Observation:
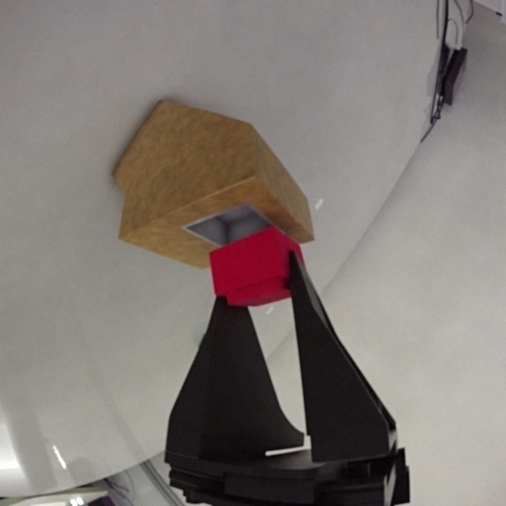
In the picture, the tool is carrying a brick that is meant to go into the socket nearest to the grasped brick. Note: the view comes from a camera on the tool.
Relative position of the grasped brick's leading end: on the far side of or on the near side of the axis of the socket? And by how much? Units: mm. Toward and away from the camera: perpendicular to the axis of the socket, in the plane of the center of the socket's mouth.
Far side, 1.0 mm

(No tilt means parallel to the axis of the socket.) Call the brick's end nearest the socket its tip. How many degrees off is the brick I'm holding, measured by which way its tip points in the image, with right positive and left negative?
-7°

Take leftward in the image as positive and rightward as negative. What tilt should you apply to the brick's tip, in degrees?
-7°

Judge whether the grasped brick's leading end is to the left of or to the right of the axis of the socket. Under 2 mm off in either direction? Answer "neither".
Right

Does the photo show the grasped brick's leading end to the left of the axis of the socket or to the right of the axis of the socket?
Right

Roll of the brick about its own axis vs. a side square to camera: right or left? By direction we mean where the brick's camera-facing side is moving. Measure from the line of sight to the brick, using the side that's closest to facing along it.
Left

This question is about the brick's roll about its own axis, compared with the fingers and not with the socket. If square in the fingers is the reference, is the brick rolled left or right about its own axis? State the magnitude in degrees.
0°

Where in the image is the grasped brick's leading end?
(257, 248)

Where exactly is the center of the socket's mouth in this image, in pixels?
(234, 230)

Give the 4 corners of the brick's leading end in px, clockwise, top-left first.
(208, 252), (273, 225), (300, 245), (246, 265)

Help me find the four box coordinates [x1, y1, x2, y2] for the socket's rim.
[185, 204, 280, 248]

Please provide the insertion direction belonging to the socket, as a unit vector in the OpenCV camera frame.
[-0.06, -0.94, 0.35]

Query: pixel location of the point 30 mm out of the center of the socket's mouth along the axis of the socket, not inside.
(237, 293)

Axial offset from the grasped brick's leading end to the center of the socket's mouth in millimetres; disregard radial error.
9.5 mm

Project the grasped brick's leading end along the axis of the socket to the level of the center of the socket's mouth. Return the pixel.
(255, 230)
